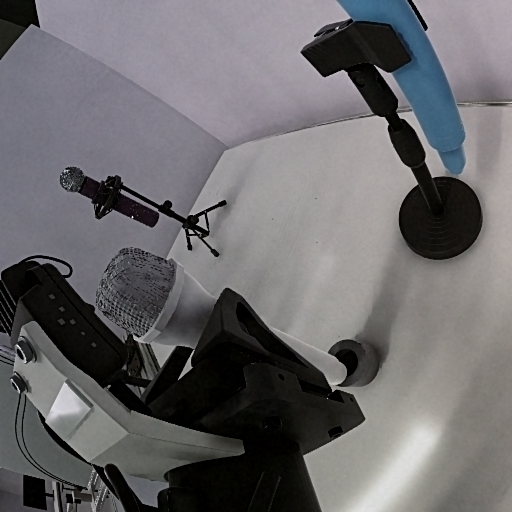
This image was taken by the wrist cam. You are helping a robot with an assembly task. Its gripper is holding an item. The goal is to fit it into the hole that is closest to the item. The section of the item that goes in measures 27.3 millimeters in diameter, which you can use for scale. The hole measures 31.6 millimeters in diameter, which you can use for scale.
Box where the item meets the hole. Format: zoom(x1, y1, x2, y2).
zoom(300, 320, 400, 420)
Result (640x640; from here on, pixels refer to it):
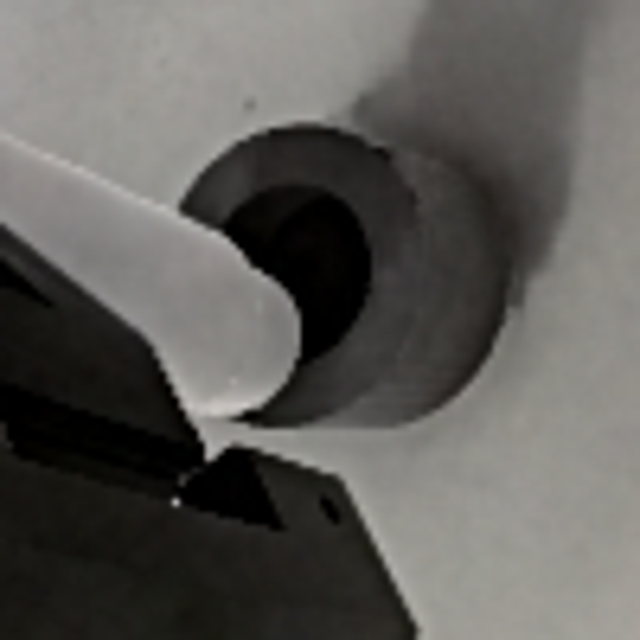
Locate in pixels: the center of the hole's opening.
(285, 274)
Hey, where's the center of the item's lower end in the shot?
(238, 343)
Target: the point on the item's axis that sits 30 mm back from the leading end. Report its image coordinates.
(146, 313)
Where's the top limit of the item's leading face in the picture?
(256, 273)
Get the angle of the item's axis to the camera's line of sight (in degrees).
30°
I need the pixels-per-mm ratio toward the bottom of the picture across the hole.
5.9
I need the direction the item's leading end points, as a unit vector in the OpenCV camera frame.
[0.69, 0.48, 0.54]
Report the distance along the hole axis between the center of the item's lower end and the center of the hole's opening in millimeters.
4.3 mm
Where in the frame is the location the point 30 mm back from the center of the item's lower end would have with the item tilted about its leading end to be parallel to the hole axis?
(142, 331)
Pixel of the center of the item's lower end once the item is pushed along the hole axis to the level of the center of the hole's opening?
(251, 344)
